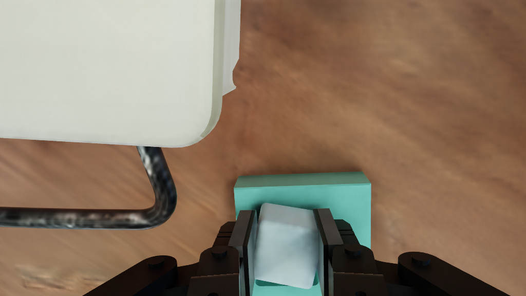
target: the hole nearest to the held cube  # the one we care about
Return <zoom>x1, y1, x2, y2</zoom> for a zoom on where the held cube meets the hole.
<zoom>180, 106, 370, 296</zoom>
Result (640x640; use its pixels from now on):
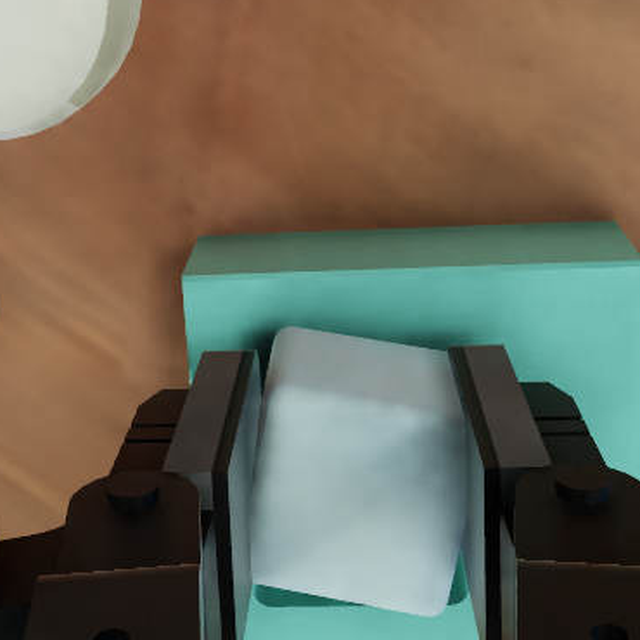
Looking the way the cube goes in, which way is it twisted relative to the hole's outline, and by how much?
Clockwise, 14°
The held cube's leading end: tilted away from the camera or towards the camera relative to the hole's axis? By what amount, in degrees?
away, 1 deg
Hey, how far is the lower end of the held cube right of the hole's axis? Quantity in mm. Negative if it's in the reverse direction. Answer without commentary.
-0.5
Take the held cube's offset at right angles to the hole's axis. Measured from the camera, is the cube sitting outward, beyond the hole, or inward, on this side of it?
Inward
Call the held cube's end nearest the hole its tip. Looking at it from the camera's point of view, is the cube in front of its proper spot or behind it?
front
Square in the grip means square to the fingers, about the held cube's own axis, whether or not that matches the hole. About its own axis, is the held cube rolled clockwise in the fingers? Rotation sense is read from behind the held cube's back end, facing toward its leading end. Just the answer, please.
yes
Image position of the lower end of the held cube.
[353, 426]
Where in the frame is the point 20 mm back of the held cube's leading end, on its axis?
[354, 501]
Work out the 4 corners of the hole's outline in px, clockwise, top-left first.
[239, 397], [466, 391], [472, 604], [253, 608]
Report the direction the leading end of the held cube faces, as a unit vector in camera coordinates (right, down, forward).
[0.05, -0.20, 0.98]
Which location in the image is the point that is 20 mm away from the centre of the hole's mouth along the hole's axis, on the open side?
[357, 586]
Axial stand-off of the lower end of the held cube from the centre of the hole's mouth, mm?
4.4 mm
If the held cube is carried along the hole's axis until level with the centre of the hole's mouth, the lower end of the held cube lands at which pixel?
[353, 411]
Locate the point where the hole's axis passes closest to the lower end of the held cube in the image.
[357, 519]
